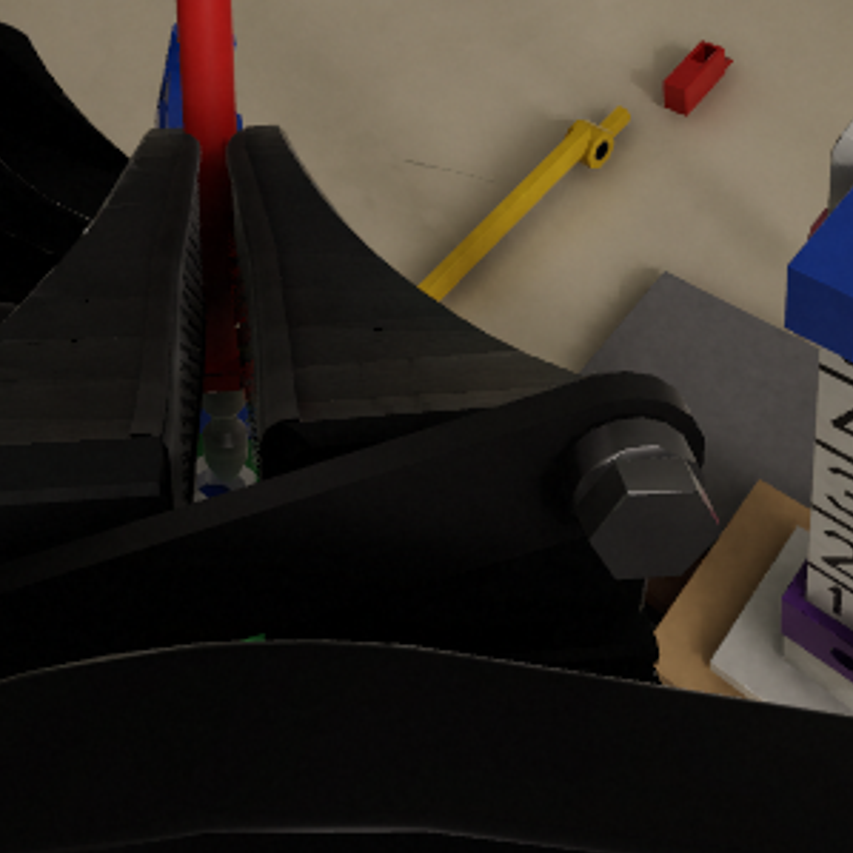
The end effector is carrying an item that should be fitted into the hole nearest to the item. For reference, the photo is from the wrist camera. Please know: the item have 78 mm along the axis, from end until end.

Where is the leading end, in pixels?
(227, 475)
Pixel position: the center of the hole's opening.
(221, 485)
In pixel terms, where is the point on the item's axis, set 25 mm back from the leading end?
(219, 323)
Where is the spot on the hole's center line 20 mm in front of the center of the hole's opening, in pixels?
(251, 366)
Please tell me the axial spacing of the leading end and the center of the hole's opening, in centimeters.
0.19 cm
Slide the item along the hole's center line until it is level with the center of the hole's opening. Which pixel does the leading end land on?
(224, 486)
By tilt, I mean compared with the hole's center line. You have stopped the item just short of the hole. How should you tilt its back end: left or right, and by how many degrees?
Right, 13.3°
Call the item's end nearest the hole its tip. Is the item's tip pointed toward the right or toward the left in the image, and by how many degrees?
Toward the right, 13.3°
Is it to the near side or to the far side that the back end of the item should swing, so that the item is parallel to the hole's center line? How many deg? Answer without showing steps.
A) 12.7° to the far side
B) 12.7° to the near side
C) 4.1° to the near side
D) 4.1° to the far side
D
